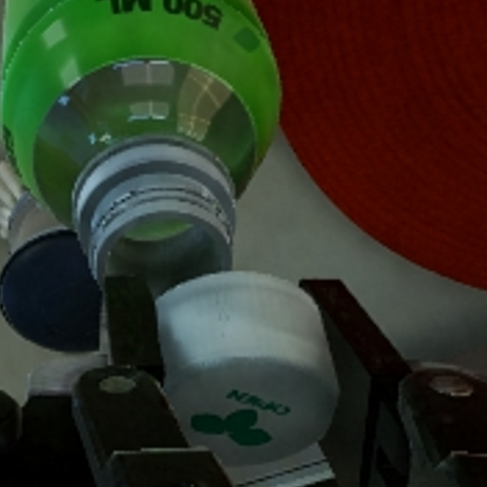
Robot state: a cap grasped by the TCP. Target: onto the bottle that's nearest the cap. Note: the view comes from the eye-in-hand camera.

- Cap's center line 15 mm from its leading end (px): (240, 405)
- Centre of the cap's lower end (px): (227, 329)
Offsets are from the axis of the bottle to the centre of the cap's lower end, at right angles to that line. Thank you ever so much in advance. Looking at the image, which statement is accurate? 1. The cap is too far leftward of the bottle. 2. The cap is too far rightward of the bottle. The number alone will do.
2
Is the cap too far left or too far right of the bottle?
right
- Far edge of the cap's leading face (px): (236, 383)
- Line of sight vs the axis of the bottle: 39°
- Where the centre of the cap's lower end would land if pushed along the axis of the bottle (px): (209, 250)
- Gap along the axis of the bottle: 21.2 mm
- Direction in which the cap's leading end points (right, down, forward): [0.02, -0.68, 0.73]
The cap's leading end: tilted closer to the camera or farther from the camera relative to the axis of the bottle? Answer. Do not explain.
Closer
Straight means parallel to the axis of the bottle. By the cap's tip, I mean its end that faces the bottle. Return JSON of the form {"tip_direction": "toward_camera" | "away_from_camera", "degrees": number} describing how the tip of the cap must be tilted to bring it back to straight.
{"tip_direction": "away_from_camera", "degrees": 8}
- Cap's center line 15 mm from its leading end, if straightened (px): (242, 396)
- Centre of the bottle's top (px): (163, 266)
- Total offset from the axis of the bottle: 8.9 mm
